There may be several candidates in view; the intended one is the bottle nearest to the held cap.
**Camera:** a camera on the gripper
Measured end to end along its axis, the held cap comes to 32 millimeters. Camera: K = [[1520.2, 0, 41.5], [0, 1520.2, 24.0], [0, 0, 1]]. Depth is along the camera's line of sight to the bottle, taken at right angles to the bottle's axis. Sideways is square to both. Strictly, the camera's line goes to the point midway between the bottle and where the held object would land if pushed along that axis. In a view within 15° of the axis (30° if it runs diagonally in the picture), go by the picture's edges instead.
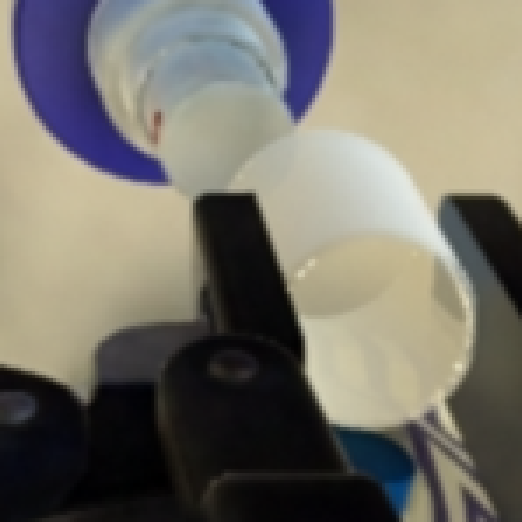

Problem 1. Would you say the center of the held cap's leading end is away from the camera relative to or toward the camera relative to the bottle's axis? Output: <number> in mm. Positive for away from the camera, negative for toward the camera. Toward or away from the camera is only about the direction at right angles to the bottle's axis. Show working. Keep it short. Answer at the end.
Leading end at [320, 227], bottle at [229, 147]
Gap along the axis ≈ 8.6 mm
Pushed straight on, it lands at [305, 201]
Its miss has a component of 82.1 px away from the camera
Scale that way ≈ 7.42 px/mm
Offset = 82.1 / 7.42 = 11.1 mm
So: 11.1

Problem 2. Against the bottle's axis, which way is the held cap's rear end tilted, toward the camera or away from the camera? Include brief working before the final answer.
If it were straight, the held cap would be seen about 26° from end-on
It's seen about 22° from end-on
Its rear end leans 26 - 22 = 4° toward the camera, so its leading end points away from the camera
So: toward
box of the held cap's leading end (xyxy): [218, 130, 421, 323]
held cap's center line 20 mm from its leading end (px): [351, 290]
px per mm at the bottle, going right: 8.1
